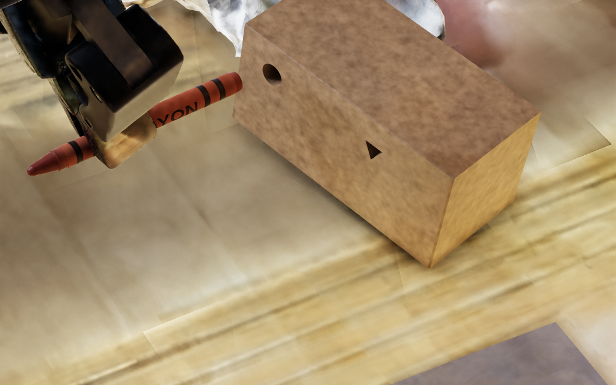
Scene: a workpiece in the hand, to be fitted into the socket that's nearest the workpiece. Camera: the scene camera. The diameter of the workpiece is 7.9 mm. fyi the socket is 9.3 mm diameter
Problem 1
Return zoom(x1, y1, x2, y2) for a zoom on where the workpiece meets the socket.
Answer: zoom(180, 10, 310, 140)
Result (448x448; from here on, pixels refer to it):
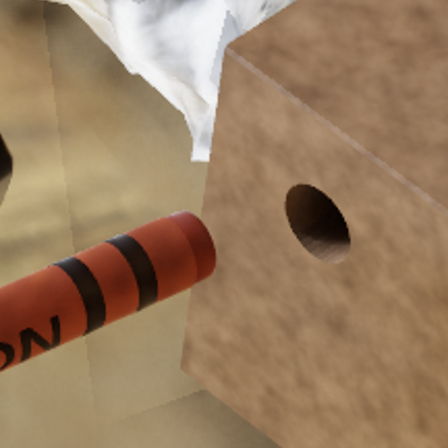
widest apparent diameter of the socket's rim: 89 px
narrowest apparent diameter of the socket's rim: 51 px
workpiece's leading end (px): (198, 242)
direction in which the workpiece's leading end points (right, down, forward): [0.79, -0.39, 0.47]
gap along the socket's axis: 15 mm
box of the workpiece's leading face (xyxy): [177, 208, 219, 276]
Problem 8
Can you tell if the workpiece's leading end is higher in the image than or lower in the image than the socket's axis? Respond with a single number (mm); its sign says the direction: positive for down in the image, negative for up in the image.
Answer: -5
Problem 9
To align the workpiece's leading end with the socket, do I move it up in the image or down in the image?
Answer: down
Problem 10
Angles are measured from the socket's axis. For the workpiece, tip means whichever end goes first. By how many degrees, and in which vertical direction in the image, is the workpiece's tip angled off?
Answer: 9° down
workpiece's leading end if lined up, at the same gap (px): (219, 289)
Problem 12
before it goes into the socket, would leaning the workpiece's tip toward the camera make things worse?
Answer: yes
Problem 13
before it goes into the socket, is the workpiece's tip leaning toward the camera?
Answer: yes
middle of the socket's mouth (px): (317, 223)
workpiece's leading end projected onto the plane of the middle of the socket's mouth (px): (297, 177)
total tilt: 10°
